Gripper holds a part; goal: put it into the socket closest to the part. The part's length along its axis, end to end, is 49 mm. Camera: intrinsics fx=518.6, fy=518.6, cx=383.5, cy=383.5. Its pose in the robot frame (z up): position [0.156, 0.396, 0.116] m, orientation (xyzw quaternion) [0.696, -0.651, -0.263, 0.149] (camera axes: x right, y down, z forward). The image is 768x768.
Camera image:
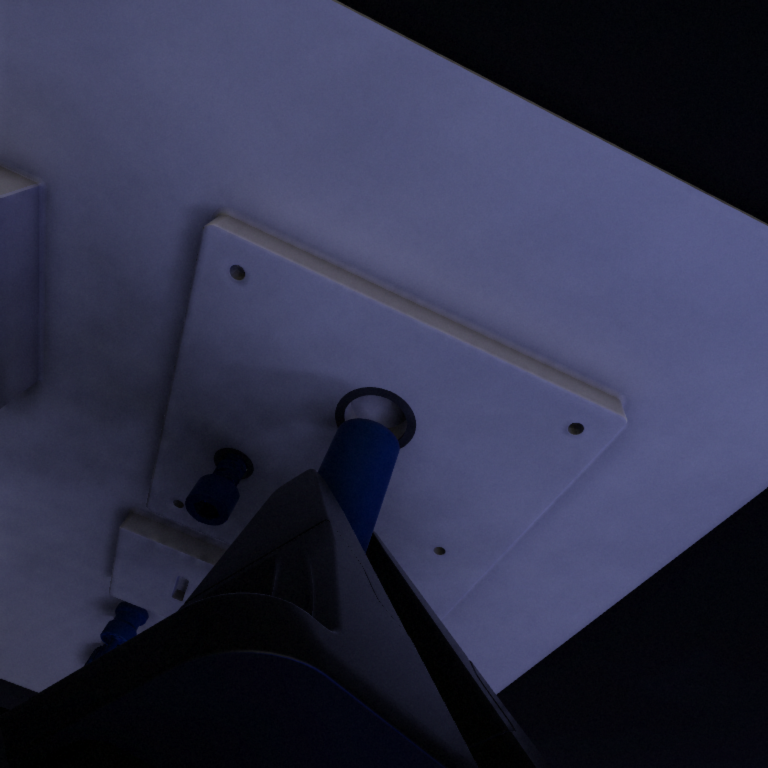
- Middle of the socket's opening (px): (375, 421)
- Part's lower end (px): (368, 440)
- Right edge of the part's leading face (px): (399, 451)
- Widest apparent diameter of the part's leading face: 65 px
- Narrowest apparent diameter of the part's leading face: 42 px
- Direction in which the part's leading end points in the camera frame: [0.26, -0.64, 0.72]
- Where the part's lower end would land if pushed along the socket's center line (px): (377, 412)
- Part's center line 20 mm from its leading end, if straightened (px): (350, 500)
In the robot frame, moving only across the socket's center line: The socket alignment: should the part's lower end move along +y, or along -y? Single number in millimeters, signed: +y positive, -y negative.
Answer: 0.6
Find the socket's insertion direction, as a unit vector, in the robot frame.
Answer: [0.00, 0.00, -1.00]
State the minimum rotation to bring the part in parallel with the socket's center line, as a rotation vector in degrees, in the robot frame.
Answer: [5, 7, 0]
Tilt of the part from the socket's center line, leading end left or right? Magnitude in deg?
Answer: Right, 3.5°
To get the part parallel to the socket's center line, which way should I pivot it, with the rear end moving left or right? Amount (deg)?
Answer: Right, 3.5°
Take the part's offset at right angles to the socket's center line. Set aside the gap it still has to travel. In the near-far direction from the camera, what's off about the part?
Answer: It's too near the camera.
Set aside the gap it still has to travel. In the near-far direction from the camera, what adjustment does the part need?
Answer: Move it farther from the camera.
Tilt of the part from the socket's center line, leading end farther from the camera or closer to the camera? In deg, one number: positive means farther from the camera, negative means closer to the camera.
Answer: -8.4
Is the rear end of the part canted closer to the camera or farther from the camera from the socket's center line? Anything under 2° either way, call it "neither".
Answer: Farther
